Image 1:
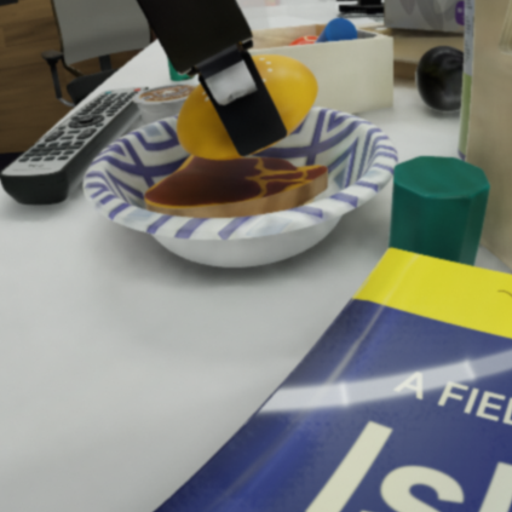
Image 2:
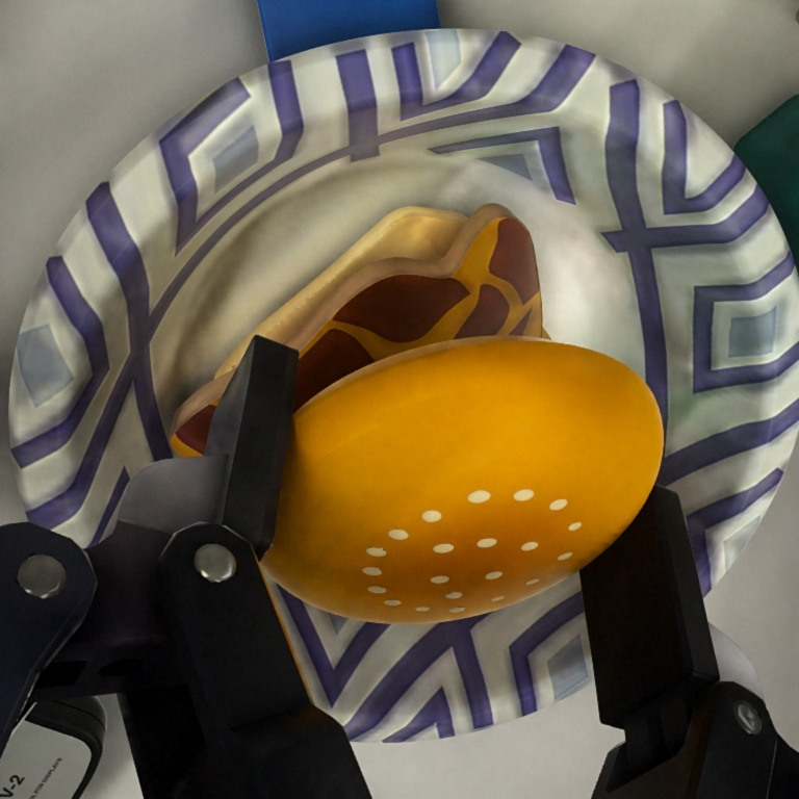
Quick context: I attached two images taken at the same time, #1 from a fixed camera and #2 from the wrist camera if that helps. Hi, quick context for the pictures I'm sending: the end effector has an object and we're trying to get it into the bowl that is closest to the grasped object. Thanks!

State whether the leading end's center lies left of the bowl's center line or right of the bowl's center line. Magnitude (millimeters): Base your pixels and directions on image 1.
7 mm right

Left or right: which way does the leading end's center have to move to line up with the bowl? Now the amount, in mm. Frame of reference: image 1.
7 mm left

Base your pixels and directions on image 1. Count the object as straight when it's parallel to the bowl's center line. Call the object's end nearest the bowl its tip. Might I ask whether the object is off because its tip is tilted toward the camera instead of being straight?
No

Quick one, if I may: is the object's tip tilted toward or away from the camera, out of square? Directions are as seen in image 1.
Away

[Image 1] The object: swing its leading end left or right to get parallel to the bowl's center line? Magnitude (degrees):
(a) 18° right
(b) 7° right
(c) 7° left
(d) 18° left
d

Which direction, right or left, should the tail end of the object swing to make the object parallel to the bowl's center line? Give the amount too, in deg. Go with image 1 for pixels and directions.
18° right

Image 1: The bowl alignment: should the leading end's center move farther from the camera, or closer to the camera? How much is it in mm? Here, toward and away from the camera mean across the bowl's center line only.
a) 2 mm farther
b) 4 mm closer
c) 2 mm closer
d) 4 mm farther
b
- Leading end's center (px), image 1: (249, 115)
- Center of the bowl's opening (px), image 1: (238, 146)
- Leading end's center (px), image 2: (446, 461)
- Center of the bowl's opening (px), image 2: (432, 460)
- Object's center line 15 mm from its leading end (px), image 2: (467, 536)
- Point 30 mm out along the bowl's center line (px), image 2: (466, 557)
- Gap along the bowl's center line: 14 mm
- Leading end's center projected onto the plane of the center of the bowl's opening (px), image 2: (432, 423)
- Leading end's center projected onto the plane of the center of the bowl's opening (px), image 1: (251, 141)
